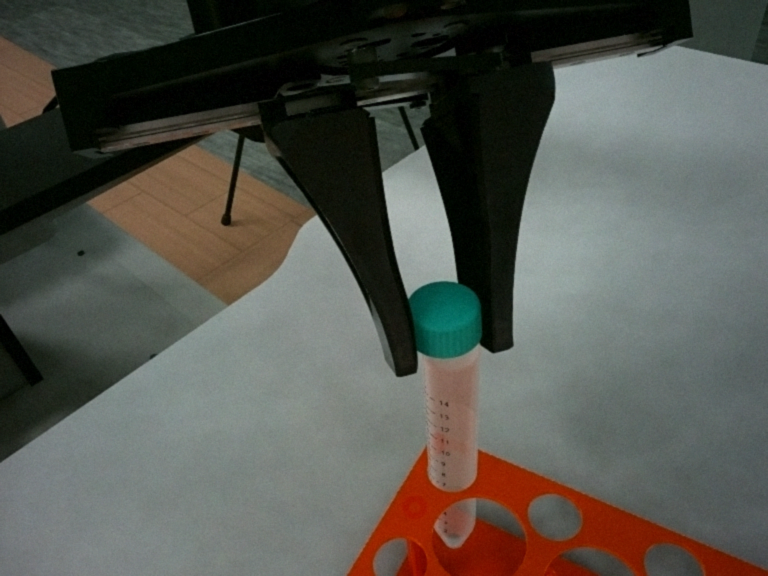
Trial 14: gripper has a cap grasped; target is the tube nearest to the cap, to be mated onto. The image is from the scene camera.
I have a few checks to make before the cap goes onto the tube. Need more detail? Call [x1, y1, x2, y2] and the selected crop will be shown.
[390, 290, 510, 410]
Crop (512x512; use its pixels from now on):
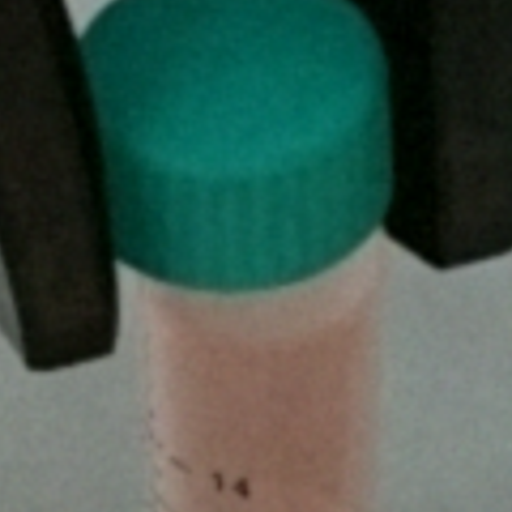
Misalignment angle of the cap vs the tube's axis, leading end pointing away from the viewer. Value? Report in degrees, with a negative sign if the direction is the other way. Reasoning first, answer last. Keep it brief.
Leading end at [230, 176]
10 mm back along its center line: [228, 65]
If it were straight, that would be at [227, 66]
The difference has a component of 1.6 px away from the viewer
At about 10.8 px/mm, that's 1.6 / 10.8 = 0.1 mm
Its back end leans asin(0.1 / 10) = 1° that way, so its leading end points toward the viewer
So: -1
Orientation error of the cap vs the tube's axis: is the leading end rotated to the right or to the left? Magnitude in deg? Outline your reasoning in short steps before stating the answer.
Leading end at [230, 176]
10 mm back along its center line: [228, 65]
If it were straight, that would be at [227, 66]
The difference has a component of 0.9 px to the right
At about 15.78 px/mm, that's 0.9 / 15.78 = 0.1 mm
Its back end leans asin(0.1 / 10) = 1° that way, so its leading end points to the left
So: Left, 1°
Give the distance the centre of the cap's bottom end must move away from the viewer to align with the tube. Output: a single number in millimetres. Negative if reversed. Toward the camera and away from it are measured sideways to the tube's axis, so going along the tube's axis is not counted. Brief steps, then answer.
Leading end at [230, 176], tube at [259, 252]
Gap along the axis ≈ 2.8 mm
Pushed straight on, it lands at [231, 206]
Its miss has a component of 46.9 px away from the viewer
Scale that way ≈ 11.07 px/mm
Offset = 46.9 / 11.07 = 4.2 mm
So: -4.2
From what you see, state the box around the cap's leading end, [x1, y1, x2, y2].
[71, 68, 393, 295]
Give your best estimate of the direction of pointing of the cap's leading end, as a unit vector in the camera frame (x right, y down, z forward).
[0.08, 0.75, 0.65]
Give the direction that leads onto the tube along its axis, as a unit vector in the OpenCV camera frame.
[0.08, 0.74, 0.66]
